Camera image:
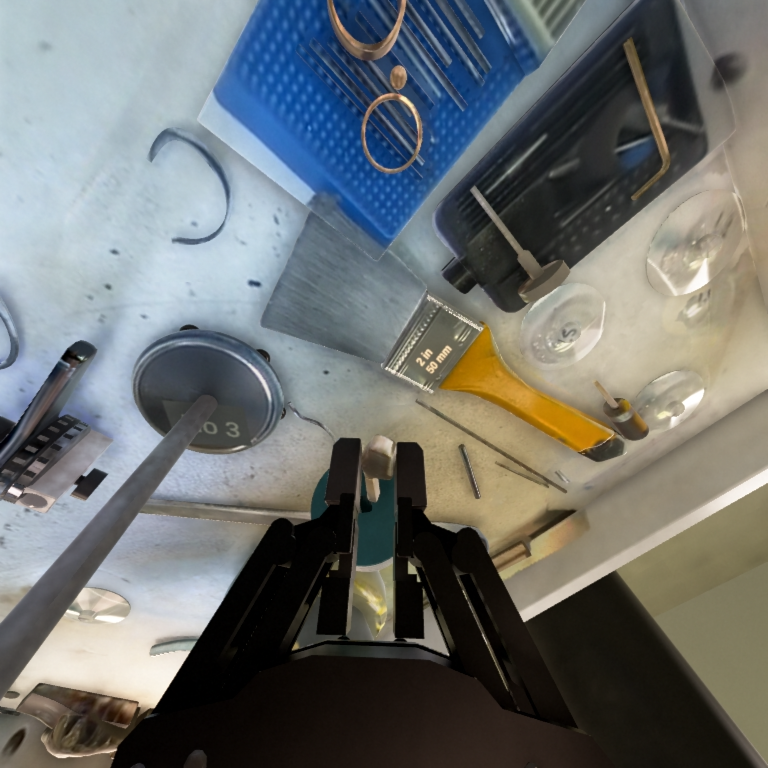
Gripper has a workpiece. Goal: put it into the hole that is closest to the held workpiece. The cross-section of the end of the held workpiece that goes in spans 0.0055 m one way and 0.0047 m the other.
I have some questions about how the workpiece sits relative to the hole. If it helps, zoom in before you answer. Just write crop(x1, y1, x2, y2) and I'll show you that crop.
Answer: crop(310, 440, 410, 540)
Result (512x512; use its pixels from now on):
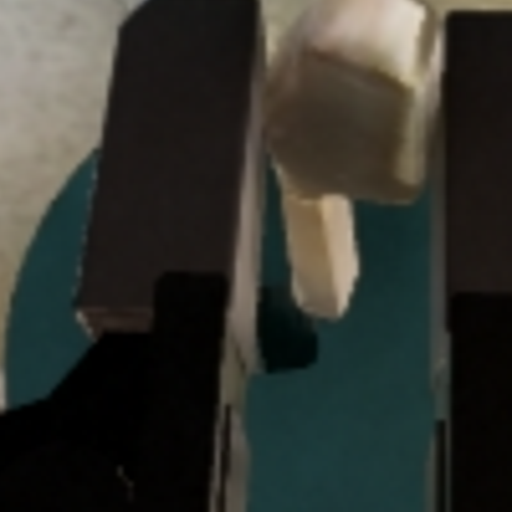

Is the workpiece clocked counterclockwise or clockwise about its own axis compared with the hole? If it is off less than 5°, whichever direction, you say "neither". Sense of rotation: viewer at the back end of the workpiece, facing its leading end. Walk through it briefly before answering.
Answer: Across its leading end, its midline runs from (303, 280) to (349, 295)
Matched to the hole, that would run from (302, 290) to (350, 284)
So it's rolled about 24° clockwise
Final answer: clockwise

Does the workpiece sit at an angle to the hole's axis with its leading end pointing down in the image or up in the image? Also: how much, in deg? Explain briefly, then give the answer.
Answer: Leading end at (326, 287)
50 mm back along its center line: (305, 96)
If it were straight, that would be at (304, 86)
The difference has a component of 10.0 px down in the image
At about 14.73 px/mm, that's 10.0 / 14.73 = 0.7 mm
Its back end leans asin(0.7 / 50) = 1° that way, so its leading end points up in the image
Final answer: up, 1°

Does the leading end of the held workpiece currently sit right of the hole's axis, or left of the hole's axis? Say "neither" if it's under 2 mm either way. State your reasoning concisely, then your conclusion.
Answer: Leading end at (326, 287), hole at (279, 326)
Gap along the axis ≈ 3.8 mm
Pushed straight in, it lands at (327, 298)
Its miss has a component of 48.2 px right
Scale that way ≈ 10.7 px/mm
Offset = 48.2 / 10.7 = 4.5 mm
Final answer: right

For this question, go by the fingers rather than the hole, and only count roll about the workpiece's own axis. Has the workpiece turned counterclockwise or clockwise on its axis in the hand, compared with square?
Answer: clockwise

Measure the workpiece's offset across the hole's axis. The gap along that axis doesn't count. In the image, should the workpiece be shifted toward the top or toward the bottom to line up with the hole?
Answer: Toward the bottom

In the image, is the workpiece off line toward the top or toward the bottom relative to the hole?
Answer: Toward the top

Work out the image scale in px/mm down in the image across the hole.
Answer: 11.3

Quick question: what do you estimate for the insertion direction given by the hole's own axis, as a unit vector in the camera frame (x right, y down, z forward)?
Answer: [0.00, 0.57, 0.82]

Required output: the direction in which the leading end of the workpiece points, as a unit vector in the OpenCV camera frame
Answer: [0.00, 0.56, 0.83]

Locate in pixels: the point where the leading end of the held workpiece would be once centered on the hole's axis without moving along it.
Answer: (276, 316)
